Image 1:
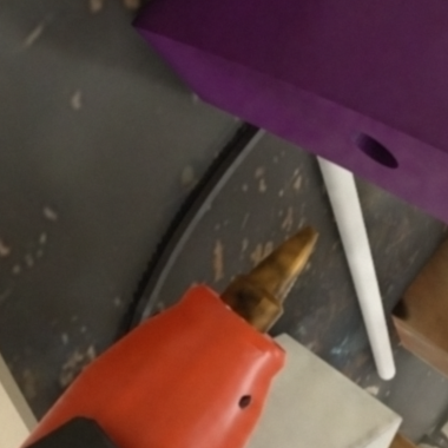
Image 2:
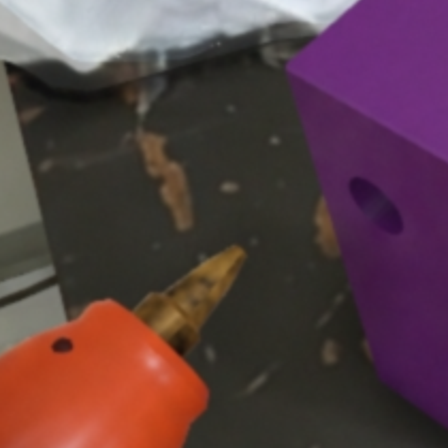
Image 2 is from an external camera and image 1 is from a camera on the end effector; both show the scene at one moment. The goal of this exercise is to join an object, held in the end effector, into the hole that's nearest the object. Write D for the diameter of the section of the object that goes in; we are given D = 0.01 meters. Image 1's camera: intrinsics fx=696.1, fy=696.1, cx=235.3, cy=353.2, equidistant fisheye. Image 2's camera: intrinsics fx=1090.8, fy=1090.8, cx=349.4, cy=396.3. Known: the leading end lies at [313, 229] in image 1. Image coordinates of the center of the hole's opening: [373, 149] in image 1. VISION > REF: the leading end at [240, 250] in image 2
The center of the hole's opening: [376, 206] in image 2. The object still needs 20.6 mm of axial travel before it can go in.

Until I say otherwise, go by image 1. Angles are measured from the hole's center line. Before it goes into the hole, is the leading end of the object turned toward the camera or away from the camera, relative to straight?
toward

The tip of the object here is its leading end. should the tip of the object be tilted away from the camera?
yes

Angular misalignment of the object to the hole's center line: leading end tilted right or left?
right

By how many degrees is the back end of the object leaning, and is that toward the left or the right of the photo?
3°, toward the left.

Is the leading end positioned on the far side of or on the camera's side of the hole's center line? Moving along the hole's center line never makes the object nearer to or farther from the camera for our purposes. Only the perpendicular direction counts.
camera's side
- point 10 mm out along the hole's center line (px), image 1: [342, 190]
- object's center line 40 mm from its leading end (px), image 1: [163, 410]
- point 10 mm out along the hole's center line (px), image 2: [331, 248]
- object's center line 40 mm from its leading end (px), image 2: [47, 446]
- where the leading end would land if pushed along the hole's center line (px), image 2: [334, 162]
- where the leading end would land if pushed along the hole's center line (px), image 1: [382, 137]
